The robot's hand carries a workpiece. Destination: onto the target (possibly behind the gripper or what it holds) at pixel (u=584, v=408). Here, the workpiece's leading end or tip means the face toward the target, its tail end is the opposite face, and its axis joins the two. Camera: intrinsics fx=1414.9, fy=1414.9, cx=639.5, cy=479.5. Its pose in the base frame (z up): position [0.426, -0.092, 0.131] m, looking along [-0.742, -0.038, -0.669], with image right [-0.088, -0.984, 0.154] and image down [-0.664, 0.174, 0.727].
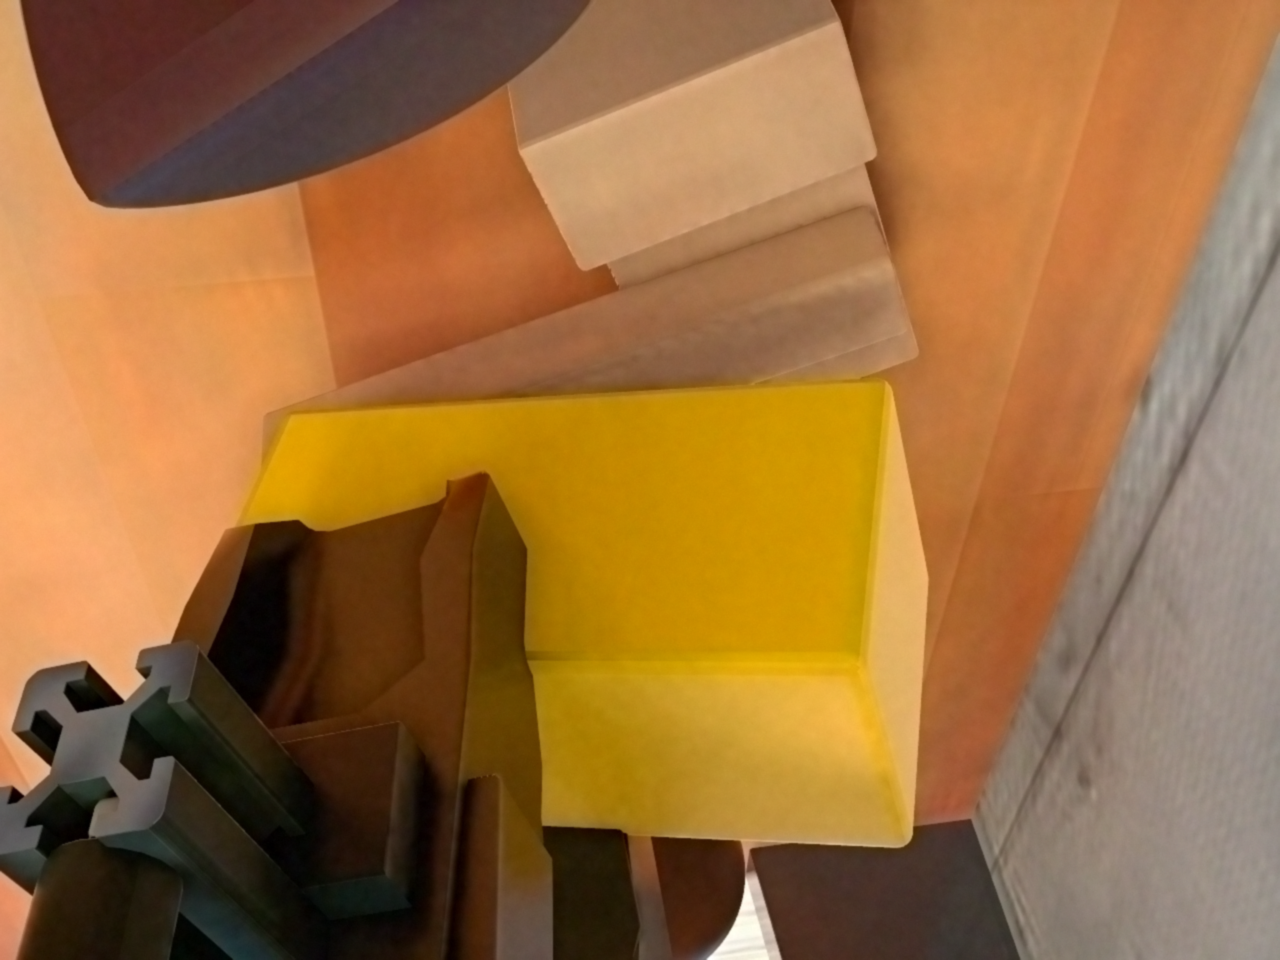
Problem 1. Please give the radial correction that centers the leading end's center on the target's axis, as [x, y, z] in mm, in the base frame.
[0.1, 0.9, 0.0]
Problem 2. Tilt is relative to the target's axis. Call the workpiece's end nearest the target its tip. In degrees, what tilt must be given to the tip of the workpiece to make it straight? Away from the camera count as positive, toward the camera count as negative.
+2°
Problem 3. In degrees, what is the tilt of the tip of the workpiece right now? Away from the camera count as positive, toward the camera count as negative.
-2°
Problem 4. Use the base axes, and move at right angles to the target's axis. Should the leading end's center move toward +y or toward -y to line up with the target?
+y
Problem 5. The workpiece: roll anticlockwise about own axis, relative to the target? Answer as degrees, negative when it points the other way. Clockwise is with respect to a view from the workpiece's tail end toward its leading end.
-2
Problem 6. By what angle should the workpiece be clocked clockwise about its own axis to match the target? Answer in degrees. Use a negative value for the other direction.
-2
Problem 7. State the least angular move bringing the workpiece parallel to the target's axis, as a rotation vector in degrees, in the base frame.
[19, 2, 0]
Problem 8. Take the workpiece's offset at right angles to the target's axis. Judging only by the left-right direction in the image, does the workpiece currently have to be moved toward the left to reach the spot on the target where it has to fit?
Yes
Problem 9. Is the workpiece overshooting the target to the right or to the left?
right
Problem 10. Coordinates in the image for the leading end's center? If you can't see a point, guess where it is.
[609, 492]
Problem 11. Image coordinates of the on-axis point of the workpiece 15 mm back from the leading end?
[578, 618]
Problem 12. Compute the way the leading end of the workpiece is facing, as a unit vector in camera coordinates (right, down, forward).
[0.18, -0.77, 0.62]
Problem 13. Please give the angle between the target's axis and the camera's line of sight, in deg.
45
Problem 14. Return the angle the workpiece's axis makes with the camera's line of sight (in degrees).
53
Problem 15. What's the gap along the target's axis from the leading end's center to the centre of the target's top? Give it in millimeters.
12.1 mm
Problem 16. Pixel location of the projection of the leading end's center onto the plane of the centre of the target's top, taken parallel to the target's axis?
[593, 407]
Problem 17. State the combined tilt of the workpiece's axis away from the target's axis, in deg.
19
